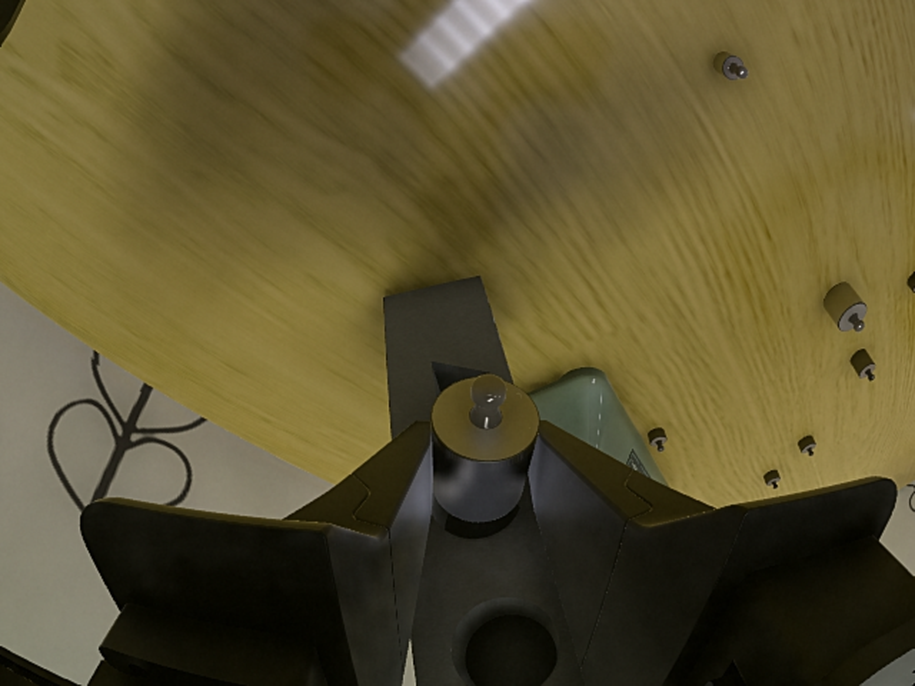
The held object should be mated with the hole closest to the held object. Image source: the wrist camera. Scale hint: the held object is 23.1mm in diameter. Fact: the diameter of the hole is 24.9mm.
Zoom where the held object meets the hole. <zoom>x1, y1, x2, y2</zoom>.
<zoom>360, 320, 590, 550</zoom>
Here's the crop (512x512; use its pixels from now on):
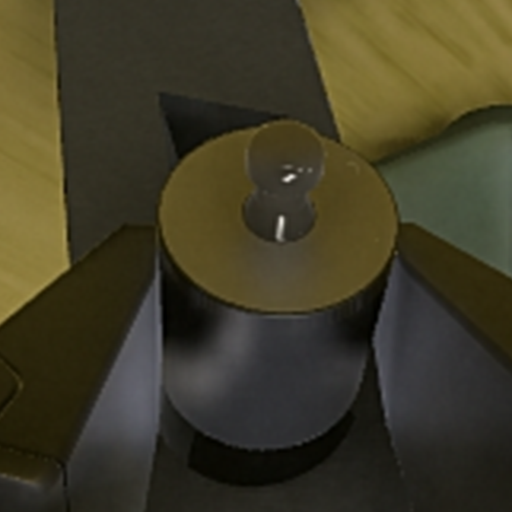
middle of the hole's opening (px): (256,390)
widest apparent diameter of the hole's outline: 208 px
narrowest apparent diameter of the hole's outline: 182 px
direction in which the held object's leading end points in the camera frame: [-0.03, 0.74, 0.67]
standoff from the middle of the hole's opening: 8 mm
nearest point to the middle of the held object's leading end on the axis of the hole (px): (247,362)
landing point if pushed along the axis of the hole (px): (269,389)
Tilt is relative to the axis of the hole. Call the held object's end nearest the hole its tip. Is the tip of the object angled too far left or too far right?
Too far left
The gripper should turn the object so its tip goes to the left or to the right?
So the tip goes to the right.
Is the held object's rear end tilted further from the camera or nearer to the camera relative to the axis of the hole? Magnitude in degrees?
further, 1 degree
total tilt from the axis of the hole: 11 degrees
